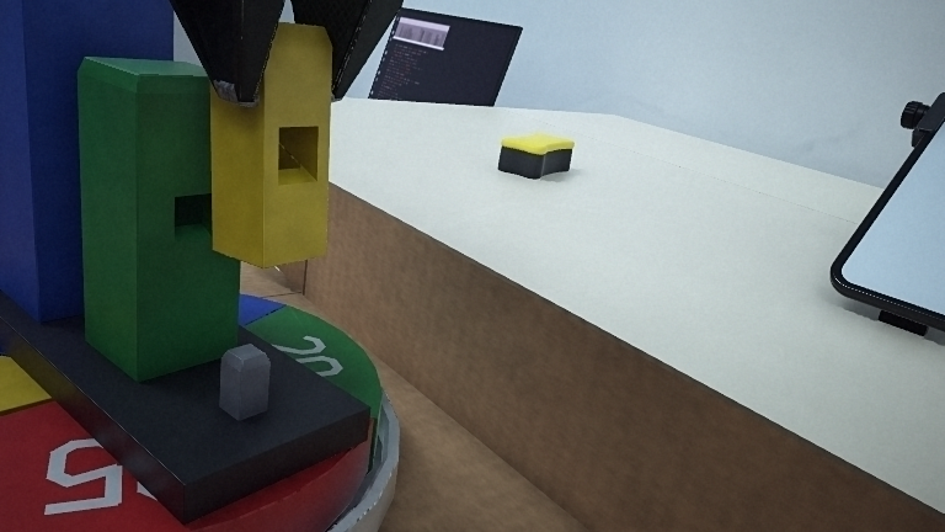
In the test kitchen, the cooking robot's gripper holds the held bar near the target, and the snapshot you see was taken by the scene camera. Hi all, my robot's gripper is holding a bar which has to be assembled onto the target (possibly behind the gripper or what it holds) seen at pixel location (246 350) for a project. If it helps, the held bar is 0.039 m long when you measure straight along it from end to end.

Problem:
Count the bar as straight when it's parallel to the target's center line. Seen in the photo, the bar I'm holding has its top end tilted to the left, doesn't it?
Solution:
Yes
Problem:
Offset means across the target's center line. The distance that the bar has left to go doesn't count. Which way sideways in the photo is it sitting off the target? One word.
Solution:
right
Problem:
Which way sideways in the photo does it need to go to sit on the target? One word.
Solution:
left
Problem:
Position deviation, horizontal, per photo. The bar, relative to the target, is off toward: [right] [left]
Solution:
Right
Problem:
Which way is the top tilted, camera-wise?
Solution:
Away from the camera.
